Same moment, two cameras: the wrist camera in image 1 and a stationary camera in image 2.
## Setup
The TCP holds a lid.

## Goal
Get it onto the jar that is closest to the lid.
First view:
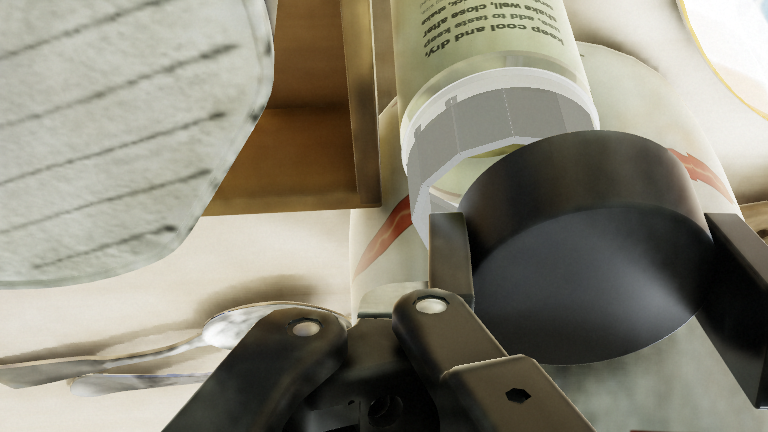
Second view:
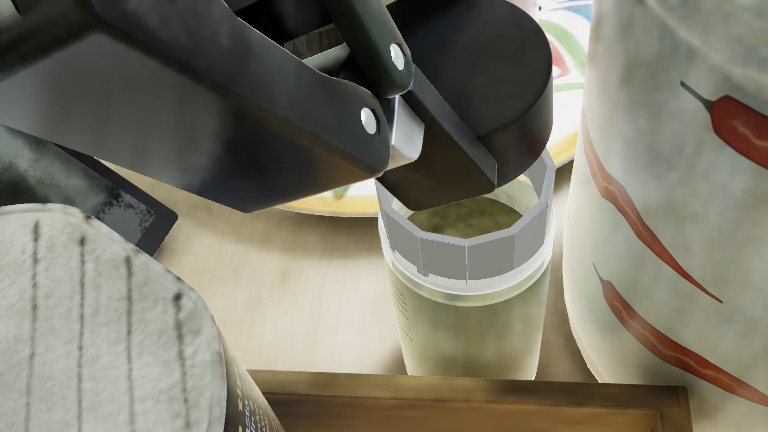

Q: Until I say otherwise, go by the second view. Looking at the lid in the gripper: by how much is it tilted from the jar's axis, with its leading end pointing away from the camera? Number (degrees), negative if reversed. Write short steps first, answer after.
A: If it were straight, the lid would be seen about 42° from end-on
It's seen about 42° from end-on
Its back end leans 42 - 42 = 0°
So: 0
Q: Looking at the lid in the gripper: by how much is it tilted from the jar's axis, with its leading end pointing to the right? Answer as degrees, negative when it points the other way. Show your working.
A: Leading end at [449, 117]
20 mm back along its center line: [440, 58]
If it were straight, that would be at [445, 57]
The difference has a component of 4.5 px to the left
At about 4.47 px/mm, that's 4.5 / 4.47 = 1.0 mm
Its back end leans asin(1.0 / 20) = 3° that way, so its leading end points to the right
So: 3
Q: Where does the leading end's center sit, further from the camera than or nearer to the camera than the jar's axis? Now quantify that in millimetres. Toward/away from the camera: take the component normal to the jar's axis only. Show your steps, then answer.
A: The second view: leading end at [449, 117], jar at [463, 169]
The first view: leading end at [570, 221], jar at [513, 211]
Let g be the gap along the axis, d the offset away from the second view's camera, and s the offset to the right in the second view
s ≈ -2.8 mm
In the second view it looks 12.8 mm out along the axis: 0.62 g + 0.78 d + 0.01 s = 12.8
In the first view it looks 11.2 mm across the axis (right is positive): 0.99 d - 0.12 s = 11.2
Solving: g = 6.9 mm, d = 11.0 mm
So: further, 11.0 mm
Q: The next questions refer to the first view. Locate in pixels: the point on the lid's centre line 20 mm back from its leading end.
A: [589, 295]
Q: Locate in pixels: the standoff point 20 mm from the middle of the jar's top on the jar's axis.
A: [527, 284]
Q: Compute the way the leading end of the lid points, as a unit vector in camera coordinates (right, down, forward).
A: [-0.02, -0.71, 0.70]
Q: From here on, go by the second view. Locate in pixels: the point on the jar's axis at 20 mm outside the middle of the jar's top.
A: [461, 113]
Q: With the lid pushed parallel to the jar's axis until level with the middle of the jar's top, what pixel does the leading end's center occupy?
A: [450, 136]
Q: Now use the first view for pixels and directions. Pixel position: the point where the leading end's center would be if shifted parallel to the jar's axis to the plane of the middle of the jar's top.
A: [564, 197]
